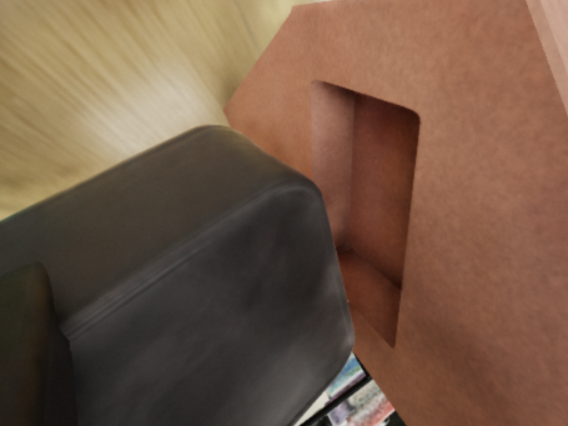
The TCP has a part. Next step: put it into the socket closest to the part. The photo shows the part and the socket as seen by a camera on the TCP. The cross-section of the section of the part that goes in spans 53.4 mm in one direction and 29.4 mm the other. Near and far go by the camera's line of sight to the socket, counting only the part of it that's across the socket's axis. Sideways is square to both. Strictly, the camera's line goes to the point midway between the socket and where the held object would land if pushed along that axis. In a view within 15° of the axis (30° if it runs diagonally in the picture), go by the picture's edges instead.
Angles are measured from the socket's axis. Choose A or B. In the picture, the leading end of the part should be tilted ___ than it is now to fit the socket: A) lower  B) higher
A

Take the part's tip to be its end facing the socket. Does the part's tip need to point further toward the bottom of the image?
Yes

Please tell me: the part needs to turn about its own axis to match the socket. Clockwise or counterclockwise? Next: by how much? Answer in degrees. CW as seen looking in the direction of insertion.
0.8° counterclockwise

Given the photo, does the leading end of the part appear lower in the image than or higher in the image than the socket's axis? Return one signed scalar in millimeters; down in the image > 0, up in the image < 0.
0.5

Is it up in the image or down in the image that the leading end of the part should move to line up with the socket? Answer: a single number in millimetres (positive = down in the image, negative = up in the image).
-0.5

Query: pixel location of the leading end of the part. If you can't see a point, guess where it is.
(300, 233)

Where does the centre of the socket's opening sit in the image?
(350, 211)

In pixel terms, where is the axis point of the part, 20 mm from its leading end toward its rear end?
(215, 298)

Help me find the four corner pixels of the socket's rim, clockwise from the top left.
(310, 78), (427, 107), (393, 357), (313, 261)

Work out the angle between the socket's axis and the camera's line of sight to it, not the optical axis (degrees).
58.2

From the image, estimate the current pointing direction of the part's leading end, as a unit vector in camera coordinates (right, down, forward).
[0.77, -0.44, 0.46]

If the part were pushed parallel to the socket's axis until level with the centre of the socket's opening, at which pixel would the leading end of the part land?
(351, 213)
